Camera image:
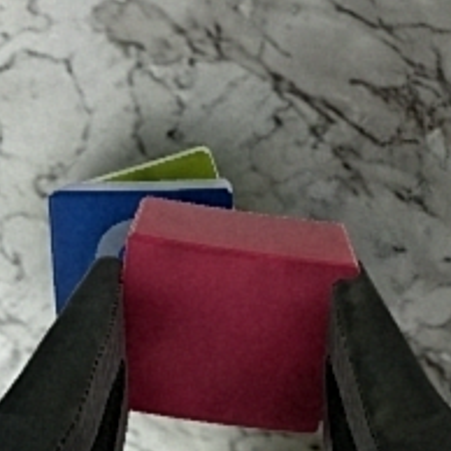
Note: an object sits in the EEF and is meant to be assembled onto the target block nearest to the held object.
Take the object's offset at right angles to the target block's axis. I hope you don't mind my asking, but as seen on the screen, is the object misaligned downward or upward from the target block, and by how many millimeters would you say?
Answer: Downward, 1.0 mm
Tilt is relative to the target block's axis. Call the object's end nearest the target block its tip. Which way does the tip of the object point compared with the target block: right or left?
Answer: Right
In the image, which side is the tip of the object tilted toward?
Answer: Right
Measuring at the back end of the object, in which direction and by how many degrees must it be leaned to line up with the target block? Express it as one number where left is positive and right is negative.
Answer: -2°
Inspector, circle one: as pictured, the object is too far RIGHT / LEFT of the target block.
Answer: Right
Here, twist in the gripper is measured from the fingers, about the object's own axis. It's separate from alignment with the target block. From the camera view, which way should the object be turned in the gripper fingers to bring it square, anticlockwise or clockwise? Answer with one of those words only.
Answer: anticlockwise
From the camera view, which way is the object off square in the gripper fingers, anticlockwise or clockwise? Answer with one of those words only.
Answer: clockwise
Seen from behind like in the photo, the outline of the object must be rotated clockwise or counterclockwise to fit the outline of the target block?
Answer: counterclockwise
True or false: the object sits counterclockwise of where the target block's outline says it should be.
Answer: False.
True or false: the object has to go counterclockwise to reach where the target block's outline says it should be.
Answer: True.
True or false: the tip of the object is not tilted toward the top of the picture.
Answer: False
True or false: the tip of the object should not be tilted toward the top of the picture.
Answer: True
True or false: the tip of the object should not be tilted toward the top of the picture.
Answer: True
